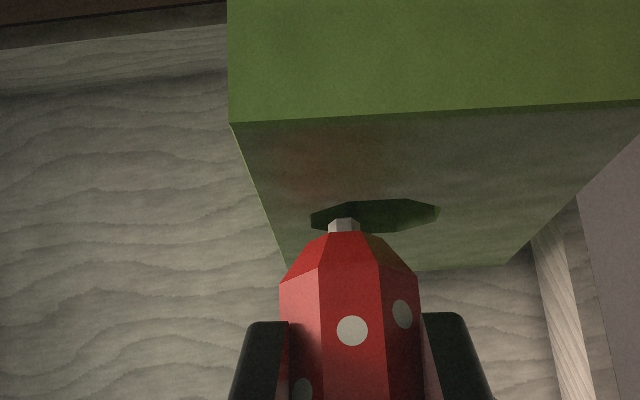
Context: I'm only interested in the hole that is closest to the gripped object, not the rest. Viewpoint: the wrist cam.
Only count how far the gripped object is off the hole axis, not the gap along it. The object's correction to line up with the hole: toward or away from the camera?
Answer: Away
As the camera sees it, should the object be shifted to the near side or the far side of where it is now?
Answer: the far side
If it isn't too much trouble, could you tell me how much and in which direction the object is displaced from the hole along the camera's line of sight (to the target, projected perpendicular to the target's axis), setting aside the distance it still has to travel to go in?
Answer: 3.3 mm toward the camera
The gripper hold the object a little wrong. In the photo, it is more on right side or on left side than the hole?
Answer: Left side
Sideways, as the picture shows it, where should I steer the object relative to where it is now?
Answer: Further right
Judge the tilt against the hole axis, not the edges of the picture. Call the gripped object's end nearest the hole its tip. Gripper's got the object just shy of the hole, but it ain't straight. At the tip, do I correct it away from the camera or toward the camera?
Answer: Toward
